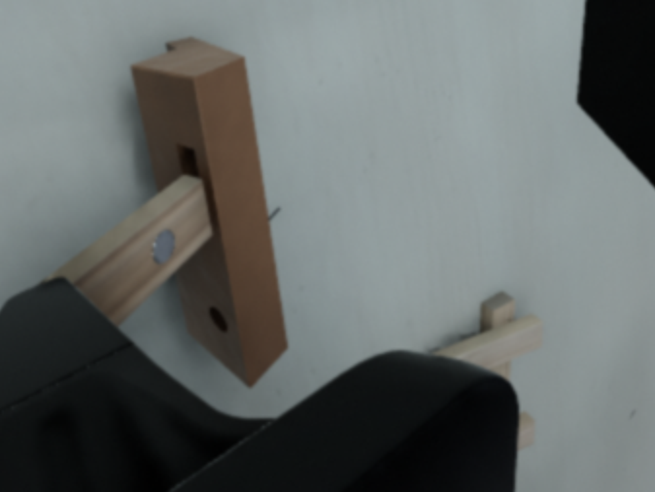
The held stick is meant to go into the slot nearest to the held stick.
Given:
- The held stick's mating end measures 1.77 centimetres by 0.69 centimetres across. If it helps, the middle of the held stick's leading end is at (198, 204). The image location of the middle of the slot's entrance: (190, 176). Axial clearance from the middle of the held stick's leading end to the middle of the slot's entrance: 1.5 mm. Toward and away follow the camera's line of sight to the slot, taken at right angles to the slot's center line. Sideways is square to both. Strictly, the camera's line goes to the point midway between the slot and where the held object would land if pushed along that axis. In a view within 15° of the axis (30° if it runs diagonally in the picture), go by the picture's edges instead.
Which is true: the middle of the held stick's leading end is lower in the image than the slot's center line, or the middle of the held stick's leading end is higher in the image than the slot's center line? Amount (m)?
0.008 m lower
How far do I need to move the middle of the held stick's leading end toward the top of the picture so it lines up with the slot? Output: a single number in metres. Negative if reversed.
0.008
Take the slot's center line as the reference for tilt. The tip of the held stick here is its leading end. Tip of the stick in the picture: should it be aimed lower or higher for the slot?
lower
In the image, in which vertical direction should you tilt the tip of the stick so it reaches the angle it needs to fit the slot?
Down
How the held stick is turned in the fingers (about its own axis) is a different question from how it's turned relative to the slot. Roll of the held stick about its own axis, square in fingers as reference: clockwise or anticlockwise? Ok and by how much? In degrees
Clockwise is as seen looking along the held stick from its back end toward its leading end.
3° anticlockwise
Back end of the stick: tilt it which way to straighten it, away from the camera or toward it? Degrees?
Away from the camera, 9°
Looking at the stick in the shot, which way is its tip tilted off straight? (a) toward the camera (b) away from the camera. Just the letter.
b
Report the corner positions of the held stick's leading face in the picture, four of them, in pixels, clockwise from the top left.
(183, 174), (202, 178), (213, 234), (194, 228)
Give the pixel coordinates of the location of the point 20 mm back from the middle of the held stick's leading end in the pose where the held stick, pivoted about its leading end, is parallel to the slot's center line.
(139, 242)
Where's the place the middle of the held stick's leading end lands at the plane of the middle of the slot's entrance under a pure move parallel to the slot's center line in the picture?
(202, 201)
